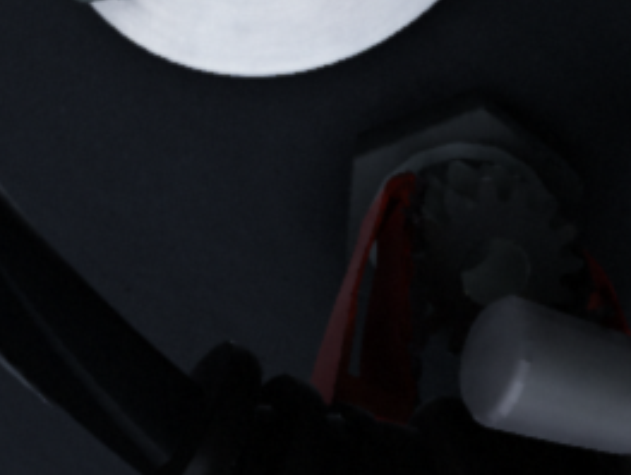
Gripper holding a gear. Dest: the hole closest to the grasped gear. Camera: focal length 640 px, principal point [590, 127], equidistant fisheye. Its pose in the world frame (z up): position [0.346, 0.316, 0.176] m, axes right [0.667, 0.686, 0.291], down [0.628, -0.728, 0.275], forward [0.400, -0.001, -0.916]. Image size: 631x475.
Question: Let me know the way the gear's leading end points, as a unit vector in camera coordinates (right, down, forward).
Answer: [-0.46, -0.10, 0.88]
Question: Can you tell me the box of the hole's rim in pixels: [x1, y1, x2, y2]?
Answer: [381, 158, 541, 304]
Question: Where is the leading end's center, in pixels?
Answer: [462, 242]
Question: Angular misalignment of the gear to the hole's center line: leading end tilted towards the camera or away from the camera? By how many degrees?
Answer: away, 8°
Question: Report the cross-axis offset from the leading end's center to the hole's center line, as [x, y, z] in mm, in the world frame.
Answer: [2.0, -1.0, 0.0]
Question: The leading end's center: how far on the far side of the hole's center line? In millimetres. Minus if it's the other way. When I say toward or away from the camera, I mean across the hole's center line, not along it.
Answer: -2.2
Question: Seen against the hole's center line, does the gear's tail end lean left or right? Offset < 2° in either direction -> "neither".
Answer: right
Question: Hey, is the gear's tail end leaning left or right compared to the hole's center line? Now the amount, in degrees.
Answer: right, 12°
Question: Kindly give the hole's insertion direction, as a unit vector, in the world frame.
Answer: [0.00, 0.00, -1.00]
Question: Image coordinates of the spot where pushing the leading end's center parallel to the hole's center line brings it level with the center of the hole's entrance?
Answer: [458, 228]
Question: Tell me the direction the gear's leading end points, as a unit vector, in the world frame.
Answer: [-0.02, -0.25, -0.97]
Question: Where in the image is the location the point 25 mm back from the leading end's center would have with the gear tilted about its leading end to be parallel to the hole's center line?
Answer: [475, 292]
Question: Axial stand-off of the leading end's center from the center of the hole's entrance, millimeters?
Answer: 8.8 mm
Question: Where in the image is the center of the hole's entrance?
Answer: [462, 235]
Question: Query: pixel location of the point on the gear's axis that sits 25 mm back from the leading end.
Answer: [495, 272]
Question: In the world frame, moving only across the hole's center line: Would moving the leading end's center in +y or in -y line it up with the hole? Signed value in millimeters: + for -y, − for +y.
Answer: +1.0
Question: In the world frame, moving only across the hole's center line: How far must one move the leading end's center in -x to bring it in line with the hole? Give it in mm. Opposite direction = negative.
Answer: -2.0
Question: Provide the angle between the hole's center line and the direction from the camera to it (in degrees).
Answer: 26°
